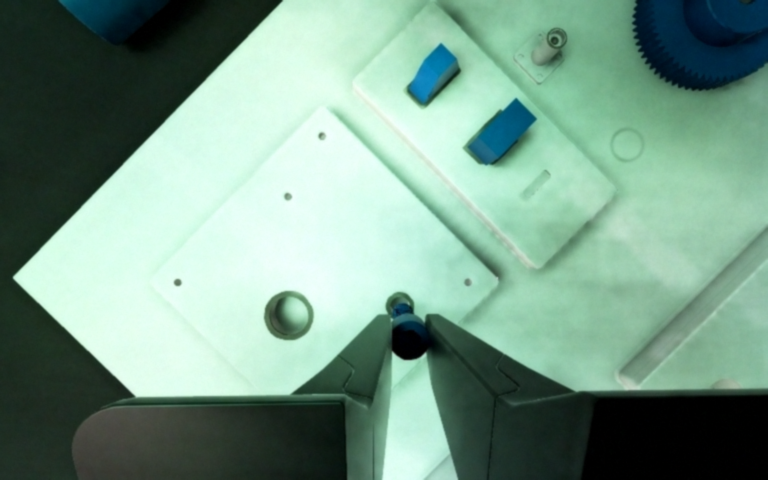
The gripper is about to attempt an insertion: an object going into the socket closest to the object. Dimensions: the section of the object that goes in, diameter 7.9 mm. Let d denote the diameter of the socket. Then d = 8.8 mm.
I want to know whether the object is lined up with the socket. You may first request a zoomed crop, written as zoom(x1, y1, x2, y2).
zoom(340, 260, 440, 360)
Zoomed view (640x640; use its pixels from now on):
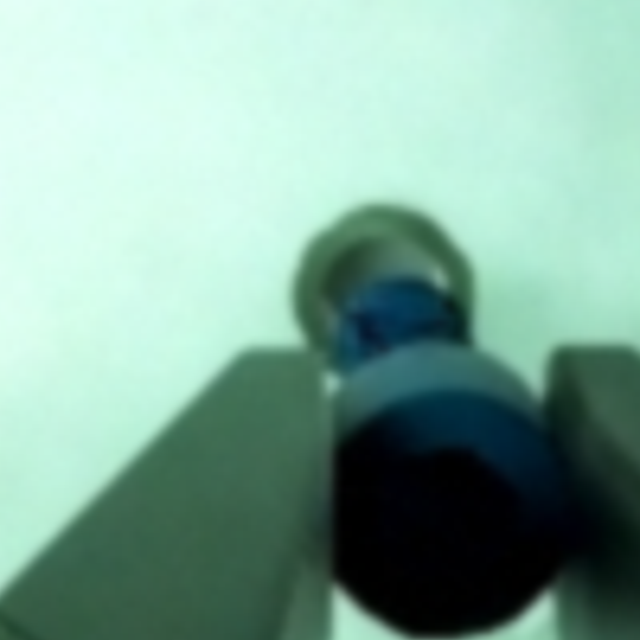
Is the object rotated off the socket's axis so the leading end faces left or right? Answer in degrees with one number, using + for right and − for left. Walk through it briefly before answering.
Leading end at [402, 338]
20 mm back along its center line: [432, 458]
If it were straight, that would be at [426, 434]
The difference has a component of 5.7 px right
At about 19.77 px/mm, that's 5.7 / 19.77 = 0.3 mm
Its tail end leans asin(0.3 / 20) = 1° that way, so its leading end points left
Answer: -1
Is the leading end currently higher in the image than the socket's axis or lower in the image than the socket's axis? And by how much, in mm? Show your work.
Leading end at [402, 338], socket at [383, 299]
Gap along the axis ≈ 19.4 mm
Pushed straight in, it lands at [385, 269]
Its miss has a component of 29.4 px up in the image
Scale that way ≈ 14.44 px/mm
Offset = 29.4 / 14.44 = 2.0 mm
Answer: Higher, 2.0 mm
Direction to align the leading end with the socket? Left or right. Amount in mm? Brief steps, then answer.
Leading end at [402, 338], socket at [383, 299]
Gap along the axis ≈ 19.4 mm
Pushed straight in, it lands at [385, 269]
Its miss has a component of 1.3 px right
Scale that way ≈ 14.52 px/mm
Offset = 1.3 / 14.52 = 0.1 mm
Answer: Left, 0.1 mm
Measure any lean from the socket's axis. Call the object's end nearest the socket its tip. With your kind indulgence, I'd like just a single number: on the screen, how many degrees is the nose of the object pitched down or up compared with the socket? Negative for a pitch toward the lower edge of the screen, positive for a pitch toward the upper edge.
+4°
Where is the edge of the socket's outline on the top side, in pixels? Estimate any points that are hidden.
[384, 235]
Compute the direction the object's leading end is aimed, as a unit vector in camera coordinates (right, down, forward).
[-0.02, -0.09, 1.00]
